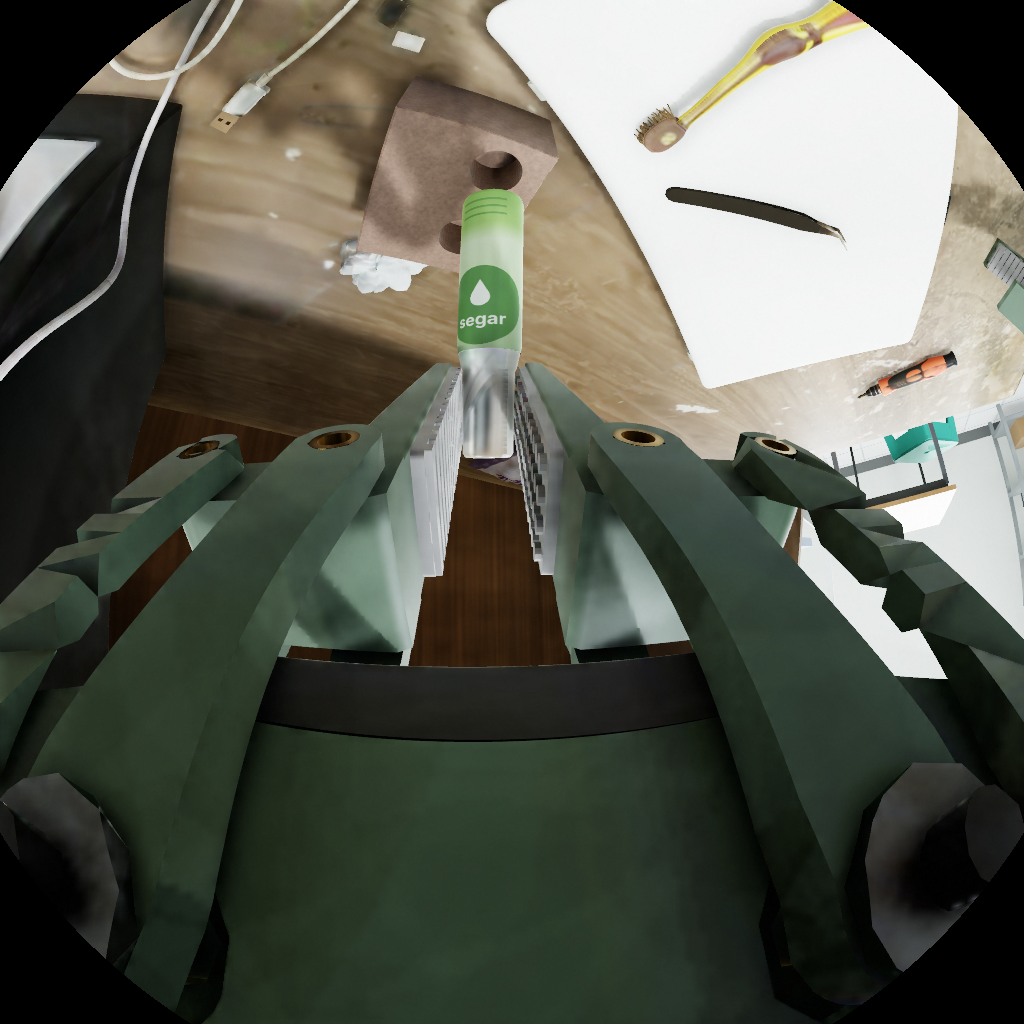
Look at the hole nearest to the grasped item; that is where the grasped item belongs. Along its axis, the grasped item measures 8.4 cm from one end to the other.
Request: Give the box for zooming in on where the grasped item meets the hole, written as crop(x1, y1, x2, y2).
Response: crop(330, 80, 710, 460)
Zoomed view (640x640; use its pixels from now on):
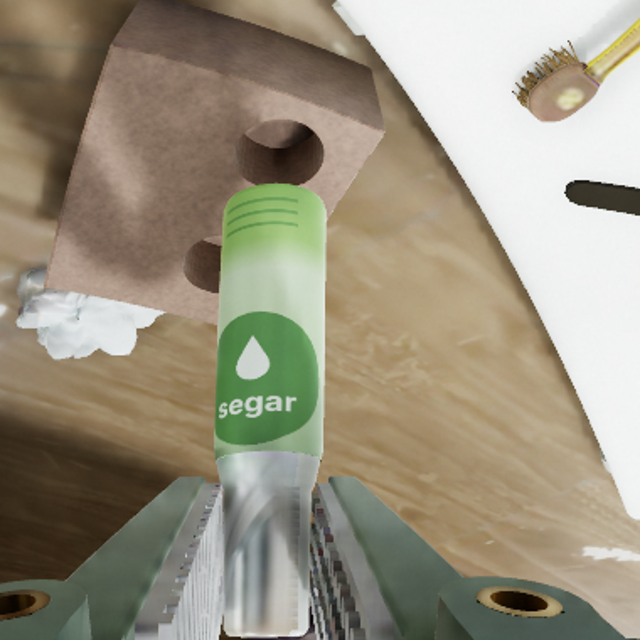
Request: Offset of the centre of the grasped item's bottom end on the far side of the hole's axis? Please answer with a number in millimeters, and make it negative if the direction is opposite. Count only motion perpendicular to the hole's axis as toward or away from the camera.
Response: -9
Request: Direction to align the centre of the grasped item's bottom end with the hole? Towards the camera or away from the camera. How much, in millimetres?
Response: away, 9 mm
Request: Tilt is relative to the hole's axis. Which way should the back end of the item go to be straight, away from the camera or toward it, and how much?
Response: Toward the camera, 26 degrees.
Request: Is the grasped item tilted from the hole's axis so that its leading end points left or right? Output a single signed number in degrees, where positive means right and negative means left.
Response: -1
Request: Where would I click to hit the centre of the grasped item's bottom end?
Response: (274, 205)
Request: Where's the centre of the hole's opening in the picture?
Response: (278, 155)
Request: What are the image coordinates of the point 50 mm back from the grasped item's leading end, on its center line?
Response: (273, 445)
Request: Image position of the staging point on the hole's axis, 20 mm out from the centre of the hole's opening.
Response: (277, 195)
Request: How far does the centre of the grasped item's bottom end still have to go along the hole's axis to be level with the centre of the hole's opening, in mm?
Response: 38 mm
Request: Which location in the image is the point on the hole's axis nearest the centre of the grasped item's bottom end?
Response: (276, 240)
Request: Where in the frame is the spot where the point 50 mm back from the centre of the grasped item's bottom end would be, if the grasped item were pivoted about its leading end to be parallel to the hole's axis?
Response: (269, 382)
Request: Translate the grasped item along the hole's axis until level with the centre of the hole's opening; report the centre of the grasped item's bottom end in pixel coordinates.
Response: (277, 125)
